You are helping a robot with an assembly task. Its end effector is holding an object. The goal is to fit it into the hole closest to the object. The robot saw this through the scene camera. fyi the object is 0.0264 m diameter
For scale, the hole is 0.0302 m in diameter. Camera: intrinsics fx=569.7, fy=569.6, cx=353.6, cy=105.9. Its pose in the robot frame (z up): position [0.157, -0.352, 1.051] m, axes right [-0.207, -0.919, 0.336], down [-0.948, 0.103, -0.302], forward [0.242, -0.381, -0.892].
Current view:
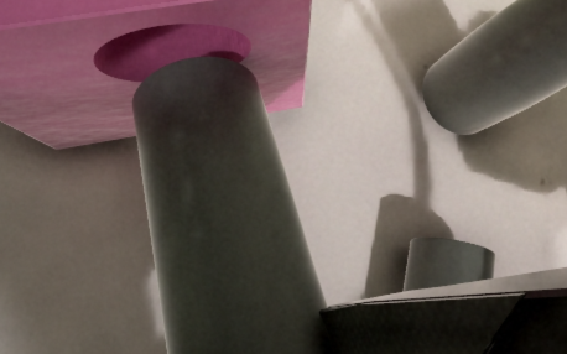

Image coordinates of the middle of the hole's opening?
(175, 56)

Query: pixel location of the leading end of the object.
(197, 98)

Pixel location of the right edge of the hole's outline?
(251, 48)

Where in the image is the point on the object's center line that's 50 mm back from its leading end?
(249, 327)

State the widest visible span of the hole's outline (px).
158 px

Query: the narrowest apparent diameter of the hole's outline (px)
57 px

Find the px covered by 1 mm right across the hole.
5.2

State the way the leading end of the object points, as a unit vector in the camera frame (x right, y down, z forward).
[-0.33, -0.77, 0.55]

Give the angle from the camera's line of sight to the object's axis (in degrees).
51 deg

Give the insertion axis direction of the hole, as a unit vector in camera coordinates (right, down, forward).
[-0.21, -0.95, 0.24]

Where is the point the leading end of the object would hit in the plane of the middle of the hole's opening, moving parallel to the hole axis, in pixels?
(193, 70)

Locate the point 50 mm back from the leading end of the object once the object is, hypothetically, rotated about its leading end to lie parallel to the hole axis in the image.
(233, 343)

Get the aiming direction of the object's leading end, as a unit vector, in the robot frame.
[0.93, 0.01, -0.37]

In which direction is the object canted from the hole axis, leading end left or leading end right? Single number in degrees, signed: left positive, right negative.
3

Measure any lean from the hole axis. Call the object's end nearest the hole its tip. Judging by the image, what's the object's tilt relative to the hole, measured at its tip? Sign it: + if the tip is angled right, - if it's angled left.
-3°

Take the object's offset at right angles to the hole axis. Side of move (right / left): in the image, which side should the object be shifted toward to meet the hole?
Left

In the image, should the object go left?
Yes

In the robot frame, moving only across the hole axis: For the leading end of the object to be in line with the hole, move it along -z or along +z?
+z

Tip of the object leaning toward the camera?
No

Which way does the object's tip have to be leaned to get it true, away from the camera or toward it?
Toward

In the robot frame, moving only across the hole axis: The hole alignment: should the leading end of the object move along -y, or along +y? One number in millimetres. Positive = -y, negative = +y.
-4.2

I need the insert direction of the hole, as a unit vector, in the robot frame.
[1.00, 0.00, 0.00]

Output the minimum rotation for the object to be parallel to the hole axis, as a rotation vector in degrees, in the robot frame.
[0, -22, -1]

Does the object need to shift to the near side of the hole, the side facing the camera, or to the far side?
near
